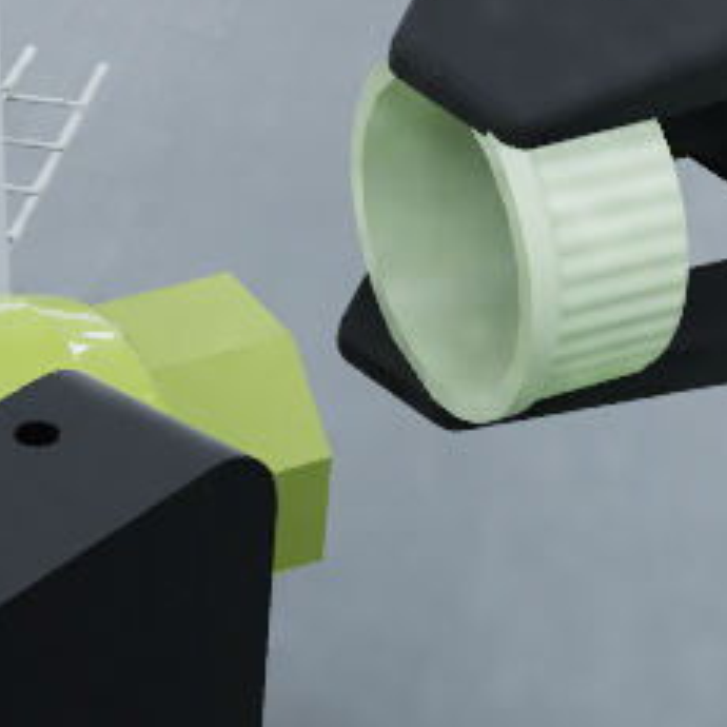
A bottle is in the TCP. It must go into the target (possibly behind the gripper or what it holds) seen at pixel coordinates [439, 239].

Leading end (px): (251, 428)
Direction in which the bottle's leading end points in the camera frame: [0.78, -0.22, 0.59]
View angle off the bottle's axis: 65°
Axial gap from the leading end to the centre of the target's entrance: 18.6 mm
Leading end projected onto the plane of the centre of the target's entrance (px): (449, 372)
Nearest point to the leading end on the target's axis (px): (238, 291)
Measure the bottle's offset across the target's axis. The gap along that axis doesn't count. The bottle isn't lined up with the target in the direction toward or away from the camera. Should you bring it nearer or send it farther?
Nearer
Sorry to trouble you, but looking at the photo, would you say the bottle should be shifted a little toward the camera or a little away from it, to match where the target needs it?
toward
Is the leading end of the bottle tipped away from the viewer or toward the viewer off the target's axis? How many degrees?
5° away
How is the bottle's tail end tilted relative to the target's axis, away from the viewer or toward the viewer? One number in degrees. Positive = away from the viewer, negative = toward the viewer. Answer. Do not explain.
-5
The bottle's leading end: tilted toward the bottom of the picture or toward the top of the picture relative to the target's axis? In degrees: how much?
0°
